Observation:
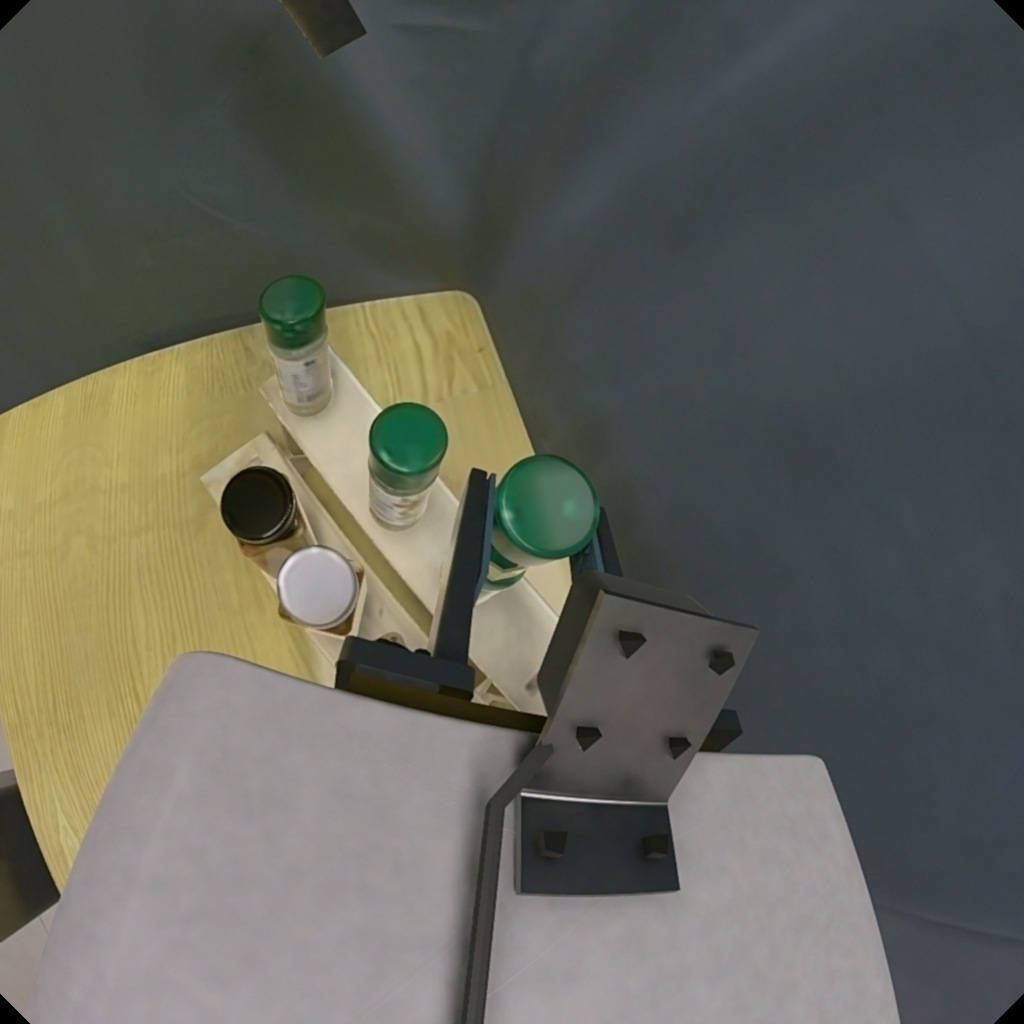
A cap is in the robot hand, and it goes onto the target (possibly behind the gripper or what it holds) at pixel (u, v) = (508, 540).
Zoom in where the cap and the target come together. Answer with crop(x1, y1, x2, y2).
crop(440, 430, 600, 590)
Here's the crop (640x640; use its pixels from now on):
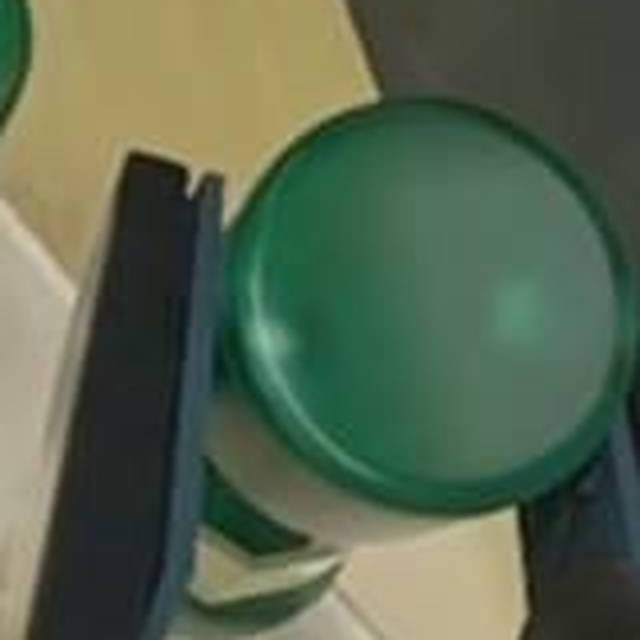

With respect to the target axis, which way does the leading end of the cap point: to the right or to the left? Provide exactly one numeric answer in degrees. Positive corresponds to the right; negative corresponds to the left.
1

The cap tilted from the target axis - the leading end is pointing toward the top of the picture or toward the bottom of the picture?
up

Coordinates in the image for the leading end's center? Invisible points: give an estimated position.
(362, 358)

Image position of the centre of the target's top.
(273, 440)

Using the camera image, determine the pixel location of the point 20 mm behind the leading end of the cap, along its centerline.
(433, 306)

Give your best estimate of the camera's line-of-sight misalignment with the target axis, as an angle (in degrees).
21 degrees

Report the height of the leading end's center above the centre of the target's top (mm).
31.0 mm

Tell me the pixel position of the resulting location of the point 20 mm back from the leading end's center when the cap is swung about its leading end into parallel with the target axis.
(436, 288)

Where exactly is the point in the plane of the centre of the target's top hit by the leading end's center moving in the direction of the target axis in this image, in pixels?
(272, 440)

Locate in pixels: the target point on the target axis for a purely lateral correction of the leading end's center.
(362, 358)

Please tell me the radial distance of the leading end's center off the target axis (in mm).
0.0 mm
